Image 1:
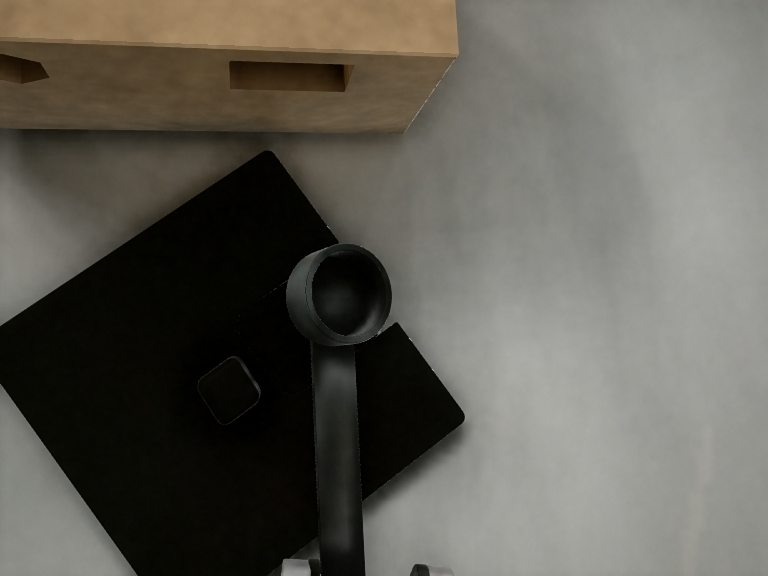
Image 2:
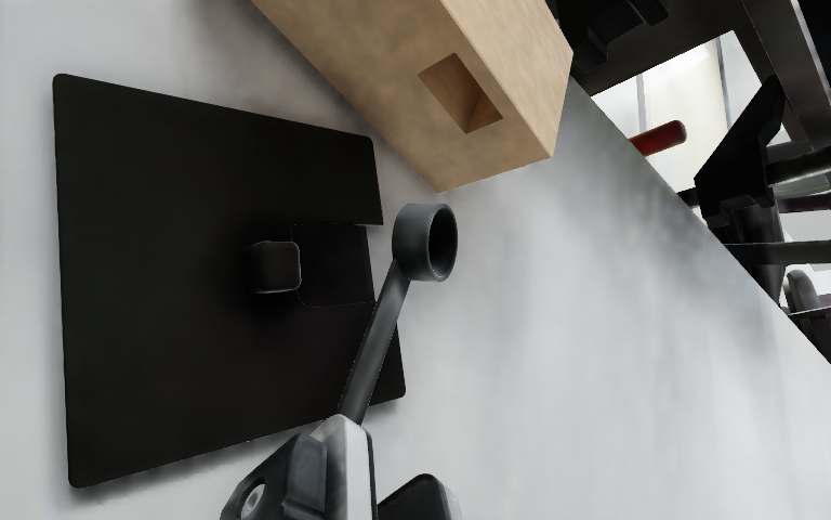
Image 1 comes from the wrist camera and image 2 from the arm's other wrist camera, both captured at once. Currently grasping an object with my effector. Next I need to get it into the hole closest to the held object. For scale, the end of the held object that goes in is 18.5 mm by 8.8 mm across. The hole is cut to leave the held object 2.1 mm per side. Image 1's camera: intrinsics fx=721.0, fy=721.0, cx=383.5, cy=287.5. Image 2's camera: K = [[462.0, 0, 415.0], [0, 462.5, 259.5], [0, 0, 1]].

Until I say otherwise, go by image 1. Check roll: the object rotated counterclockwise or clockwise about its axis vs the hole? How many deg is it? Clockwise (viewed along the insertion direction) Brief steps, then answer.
Across its leading end, its midline runs from [313, 245] to [359, 247]
Matched to the hole, that would run from [311, 247] to [362, 245]
So it's rolled about 20° clockwise
Answer: clockwise, 20 degrees
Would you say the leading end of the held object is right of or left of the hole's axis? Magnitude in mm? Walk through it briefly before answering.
Leading end at [336, 246], hole at [290, 77]
Gap along the axis ≈ 32.2 mm
Pushed straight in, it lands at [329, 85]
Its miss has a component of 38.2 px right
Scale that way ≈ 5.19 px/mm
Offset = 38.2 / 5.19 = 7.4 mm
Answer: right, 7.4 mm
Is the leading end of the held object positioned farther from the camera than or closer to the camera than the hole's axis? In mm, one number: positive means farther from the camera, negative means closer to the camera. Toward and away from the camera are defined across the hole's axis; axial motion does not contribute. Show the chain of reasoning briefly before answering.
Image 1: leading end at [336, 246], hole at [290, 77]
Image 2: leading end at [437, 210], hole at [460, 96]
Let g be the gap along the axis, d the offset away from image 1's camera, and s the offset to the right in image 1
s ≈ 7.4 mm
In image 1 it looks 31.3 mm out along the axis: 0.92 g + 0.39 d - 0.01 s = 31.3
In image 2 it looks 4.2 mm across the axis (right is positive): -0.51 d + 0.86 s = 4.2
Solving: g = 32.3 mm, d = 4.2 mm
Answer: +4.2
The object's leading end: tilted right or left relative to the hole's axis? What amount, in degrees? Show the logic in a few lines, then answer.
Leading end at [336, 246]
50 mm back along its center line: [352, 513]
If it were straight, that would be at [349, 514]
The difference has a component of 2.5 px right
At about 5.43 px/mm, that's 2.5 / 5.43 = 0.5 mm
Its rear end leans asin(0.5 / 50) = 1° that way, so its leading end points left
Answer: left, 1 degree
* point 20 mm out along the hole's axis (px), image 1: [294, 179]
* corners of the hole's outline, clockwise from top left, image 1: [229, 60], [355, 64], [344, 92], [229, 89]
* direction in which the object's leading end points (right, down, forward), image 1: [-0.06, -0.99, 0.10]
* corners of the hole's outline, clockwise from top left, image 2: [416, 74], [454, 51], [503, 118], [465, 134]
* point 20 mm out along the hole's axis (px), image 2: [441, 150]
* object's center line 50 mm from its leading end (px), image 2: [370, 410]
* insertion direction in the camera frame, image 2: [0.29, -0.83, 0.48]
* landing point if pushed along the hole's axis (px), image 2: [467, 121]
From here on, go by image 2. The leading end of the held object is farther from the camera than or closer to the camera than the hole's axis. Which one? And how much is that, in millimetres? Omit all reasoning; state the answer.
farther, 7.5 mm
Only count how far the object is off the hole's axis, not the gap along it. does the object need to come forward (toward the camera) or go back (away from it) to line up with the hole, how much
forward, 7.5 mm
